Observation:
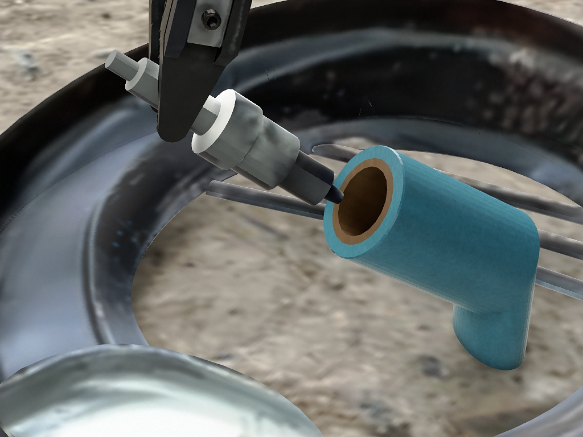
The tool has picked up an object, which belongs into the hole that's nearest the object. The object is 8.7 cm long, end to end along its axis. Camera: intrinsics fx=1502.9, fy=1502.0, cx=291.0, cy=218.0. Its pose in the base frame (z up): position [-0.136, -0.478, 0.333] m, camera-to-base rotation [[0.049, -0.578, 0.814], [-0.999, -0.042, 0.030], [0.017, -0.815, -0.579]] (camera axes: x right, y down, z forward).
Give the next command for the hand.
Swing the object's tail end 6.8° toward the bottom of the picture and 7.0° nearer to the camera, pivoting on its leading end. Move the object 2 mm toward the top of the picture and 4 mm nearer to the camera. Then slide it straight in.
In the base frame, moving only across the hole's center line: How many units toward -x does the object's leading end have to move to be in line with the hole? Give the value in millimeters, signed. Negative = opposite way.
2
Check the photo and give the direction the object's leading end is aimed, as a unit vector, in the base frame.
[0.14, -0.77, -0.62]
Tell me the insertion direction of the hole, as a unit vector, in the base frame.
[0.31, -0.76, -0.57]
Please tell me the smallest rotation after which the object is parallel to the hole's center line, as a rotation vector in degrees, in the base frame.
[-2, -6, 7]
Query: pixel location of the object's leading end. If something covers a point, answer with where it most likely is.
(339, 198)
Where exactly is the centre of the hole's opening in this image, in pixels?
(362, 201)
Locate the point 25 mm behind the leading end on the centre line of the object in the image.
(277, 160)
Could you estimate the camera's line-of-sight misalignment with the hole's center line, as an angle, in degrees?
53.8
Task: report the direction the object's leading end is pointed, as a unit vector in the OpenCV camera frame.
[0.77, 0.46, 0.45]
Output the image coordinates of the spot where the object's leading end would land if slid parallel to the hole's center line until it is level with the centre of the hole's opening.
(353, 204)
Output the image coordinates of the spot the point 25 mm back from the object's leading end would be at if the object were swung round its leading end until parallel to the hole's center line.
(277, 171)
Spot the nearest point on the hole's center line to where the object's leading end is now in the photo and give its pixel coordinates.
(349, 195)
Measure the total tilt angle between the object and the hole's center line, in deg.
9.8
